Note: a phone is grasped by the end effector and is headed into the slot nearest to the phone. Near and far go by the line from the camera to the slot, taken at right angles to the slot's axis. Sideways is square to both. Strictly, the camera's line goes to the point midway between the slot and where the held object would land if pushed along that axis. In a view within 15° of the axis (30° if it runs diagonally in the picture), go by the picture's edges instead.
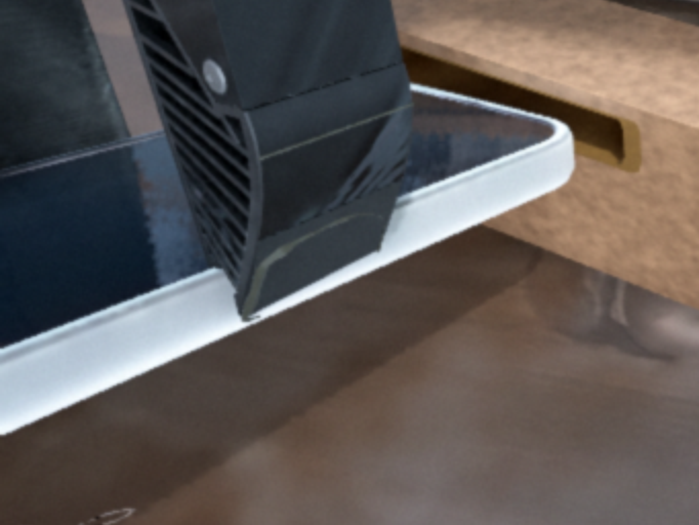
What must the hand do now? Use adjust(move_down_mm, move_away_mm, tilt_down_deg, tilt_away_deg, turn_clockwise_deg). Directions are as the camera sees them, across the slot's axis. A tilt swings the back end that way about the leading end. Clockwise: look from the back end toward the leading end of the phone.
adjust(-3.2, 1.1, 14, 2, 9)
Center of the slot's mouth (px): (488, 99)
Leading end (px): (483, 118)
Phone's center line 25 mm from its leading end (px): (398, 146)
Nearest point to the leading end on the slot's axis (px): (472, 110)
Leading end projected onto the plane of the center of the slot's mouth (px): (498, 107)
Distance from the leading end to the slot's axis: 3 mm
